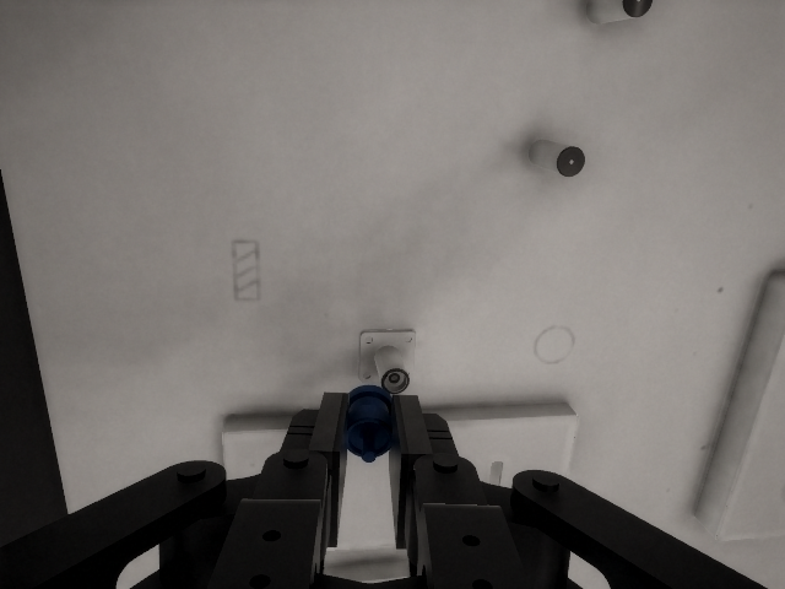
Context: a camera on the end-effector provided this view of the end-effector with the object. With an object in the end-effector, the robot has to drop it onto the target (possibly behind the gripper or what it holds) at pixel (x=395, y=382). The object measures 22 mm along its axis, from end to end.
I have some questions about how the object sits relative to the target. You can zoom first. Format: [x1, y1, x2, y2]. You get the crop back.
[300, 360, 460, 520]
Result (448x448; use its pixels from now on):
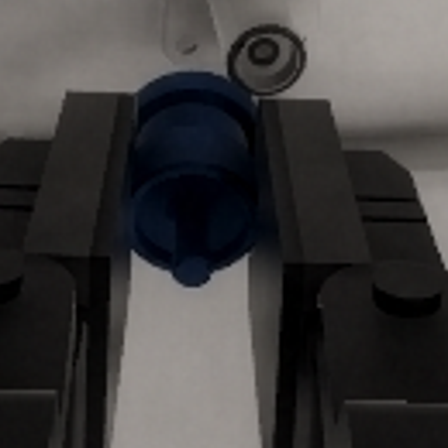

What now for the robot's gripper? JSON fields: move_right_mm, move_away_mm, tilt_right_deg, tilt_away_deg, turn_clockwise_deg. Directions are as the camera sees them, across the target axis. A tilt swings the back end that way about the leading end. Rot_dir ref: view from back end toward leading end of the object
{"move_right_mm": 9.2, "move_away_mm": -3.8, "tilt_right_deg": 8, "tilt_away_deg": -1, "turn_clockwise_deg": 0}

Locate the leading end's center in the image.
[192, 126]

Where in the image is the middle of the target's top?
[267, 62]

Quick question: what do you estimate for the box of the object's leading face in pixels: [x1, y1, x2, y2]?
[122, 67, 262, 183]

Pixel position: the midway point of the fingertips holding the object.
[193, 220]

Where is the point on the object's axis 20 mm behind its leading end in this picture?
[189, 256]

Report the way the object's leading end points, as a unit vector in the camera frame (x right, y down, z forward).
[-0.02, -0.41, 0.91]

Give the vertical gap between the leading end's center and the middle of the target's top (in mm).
1.9 mm

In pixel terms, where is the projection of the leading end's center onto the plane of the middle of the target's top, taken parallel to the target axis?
[190, 116]
